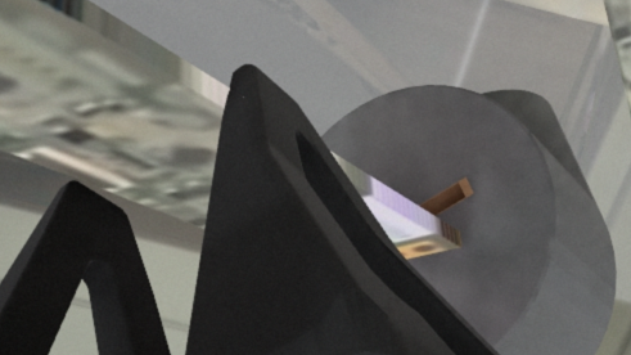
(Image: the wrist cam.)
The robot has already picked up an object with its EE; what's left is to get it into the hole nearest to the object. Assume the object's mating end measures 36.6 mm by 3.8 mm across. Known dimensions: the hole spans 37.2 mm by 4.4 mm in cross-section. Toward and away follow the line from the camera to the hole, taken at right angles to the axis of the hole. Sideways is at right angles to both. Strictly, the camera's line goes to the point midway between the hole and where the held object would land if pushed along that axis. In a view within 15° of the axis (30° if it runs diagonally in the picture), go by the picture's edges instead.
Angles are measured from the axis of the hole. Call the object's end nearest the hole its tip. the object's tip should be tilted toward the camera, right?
yes
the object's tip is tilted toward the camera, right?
no
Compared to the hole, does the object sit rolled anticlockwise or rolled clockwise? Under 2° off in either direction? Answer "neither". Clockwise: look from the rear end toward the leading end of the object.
Clockwise
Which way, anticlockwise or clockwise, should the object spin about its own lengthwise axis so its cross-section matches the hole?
Anticlockwise
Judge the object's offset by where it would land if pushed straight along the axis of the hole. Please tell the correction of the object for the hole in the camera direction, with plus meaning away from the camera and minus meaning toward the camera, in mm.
+3.6 mm
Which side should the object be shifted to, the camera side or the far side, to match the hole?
The far side, 3.6 mm.
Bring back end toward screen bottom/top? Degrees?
Toward screen top, 3°
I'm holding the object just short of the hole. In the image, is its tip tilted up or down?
Up
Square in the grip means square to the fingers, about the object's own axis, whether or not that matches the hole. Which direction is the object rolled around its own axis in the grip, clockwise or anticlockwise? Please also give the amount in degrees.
16° clockwise
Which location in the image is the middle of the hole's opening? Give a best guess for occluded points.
x=398, y=227
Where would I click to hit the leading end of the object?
x=391, y=255
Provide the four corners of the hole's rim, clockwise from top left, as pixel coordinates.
x=335, y=256, x=458, y=182, x=465, y=197, x=340, y=271
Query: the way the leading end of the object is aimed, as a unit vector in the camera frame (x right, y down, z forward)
[0.54, 0.36, 0.76]
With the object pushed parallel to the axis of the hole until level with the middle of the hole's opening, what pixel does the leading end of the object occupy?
x=394, y=257
